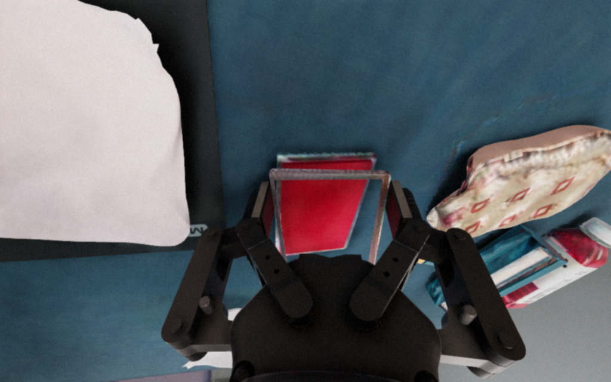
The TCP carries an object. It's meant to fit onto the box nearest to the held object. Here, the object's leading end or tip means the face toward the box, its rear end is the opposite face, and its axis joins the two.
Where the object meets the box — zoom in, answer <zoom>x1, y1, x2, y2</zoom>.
<zoom>230, 100, 450, 320</zoom>
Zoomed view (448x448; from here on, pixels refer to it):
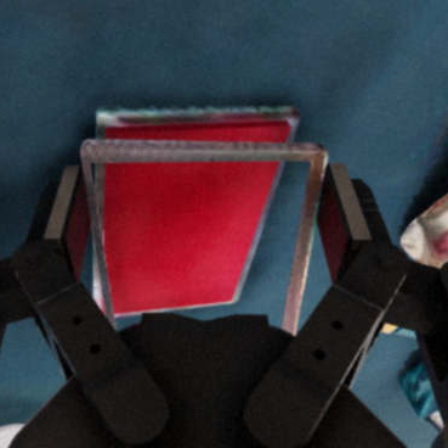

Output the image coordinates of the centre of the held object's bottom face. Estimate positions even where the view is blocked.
(201, 277)

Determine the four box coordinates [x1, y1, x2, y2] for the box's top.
[98, 125, 292, 317]

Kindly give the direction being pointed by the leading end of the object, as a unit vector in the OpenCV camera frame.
[0.05, -0.58, 0.81]

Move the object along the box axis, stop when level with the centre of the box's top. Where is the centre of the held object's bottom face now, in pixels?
(184, 228)

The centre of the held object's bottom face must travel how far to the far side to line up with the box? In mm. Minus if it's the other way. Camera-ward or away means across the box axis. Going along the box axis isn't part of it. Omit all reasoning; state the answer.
3

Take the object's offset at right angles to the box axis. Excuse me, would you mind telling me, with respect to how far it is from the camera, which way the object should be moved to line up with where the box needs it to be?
Farther from the camera

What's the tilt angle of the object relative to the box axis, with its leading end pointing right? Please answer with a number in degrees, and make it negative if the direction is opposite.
12

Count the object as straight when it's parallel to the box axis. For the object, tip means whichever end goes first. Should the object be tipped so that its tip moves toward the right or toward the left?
Its tip should move toward the left.

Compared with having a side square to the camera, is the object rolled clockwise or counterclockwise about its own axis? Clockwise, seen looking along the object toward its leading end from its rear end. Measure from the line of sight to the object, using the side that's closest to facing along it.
clockwise

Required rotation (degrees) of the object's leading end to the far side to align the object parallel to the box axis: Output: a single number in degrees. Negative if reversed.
-10

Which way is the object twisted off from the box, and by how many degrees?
Counterclockwise, 8°

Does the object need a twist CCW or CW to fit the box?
It needs an 8° twist CW.
